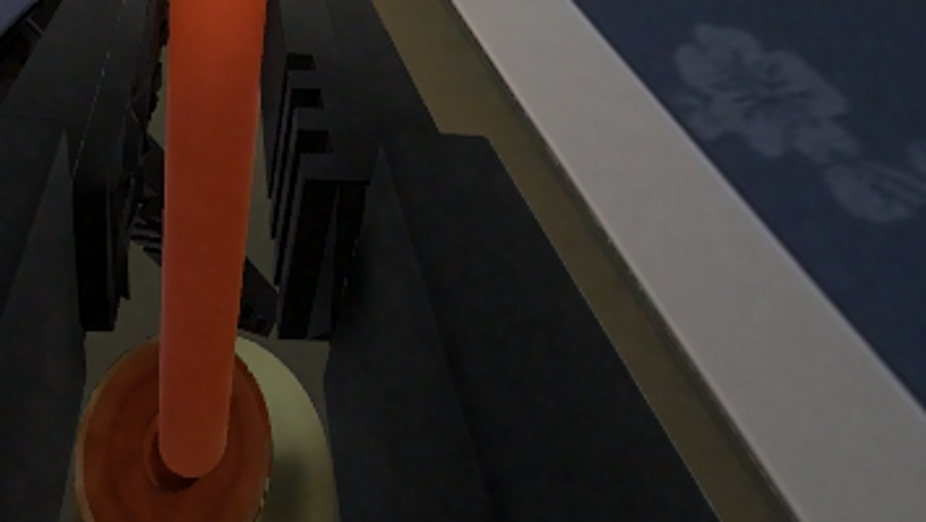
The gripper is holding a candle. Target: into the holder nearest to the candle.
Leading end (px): [192, 440]
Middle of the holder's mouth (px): [173, 443]
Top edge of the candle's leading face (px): [193, 403]
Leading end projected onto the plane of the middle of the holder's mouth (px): [194, 444]
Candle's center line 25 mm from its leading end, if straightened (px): [176, 414]
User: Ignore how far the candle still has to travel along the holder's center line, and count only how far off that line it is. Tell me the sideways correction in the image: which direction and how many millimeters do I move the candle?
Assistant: Left, 3.9 mm
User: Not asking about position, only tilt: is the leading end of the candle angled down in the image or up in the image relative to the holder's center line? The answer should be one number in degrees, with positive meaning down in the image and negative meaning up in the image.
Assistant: 20
